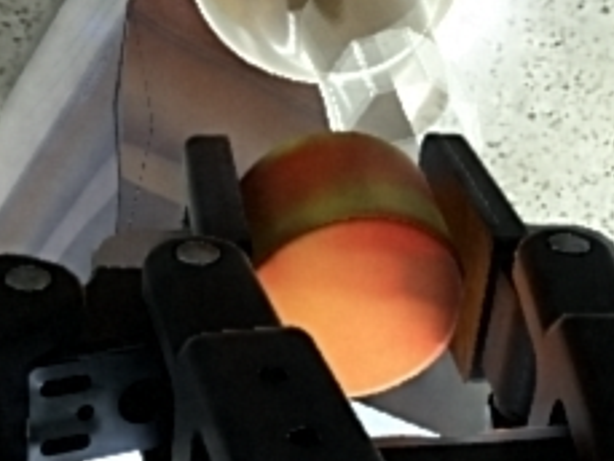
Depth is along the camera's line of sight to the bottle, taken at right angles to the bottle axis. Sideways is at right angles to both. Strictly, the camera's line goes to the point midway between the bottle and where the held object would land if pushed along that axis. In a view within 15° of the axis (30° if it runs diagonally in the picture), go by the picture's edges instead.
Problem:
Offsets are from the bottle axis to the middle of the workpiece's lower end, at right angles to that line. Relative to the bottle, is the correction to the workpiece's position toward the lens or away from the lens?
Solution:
Away from the lens
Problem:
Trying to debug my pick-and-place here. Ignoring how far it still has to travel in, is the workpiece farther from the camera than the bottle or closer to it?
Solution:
Closer
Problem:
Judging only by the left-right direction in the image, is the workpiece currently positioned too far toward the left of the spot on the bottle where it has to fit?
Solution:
Yes
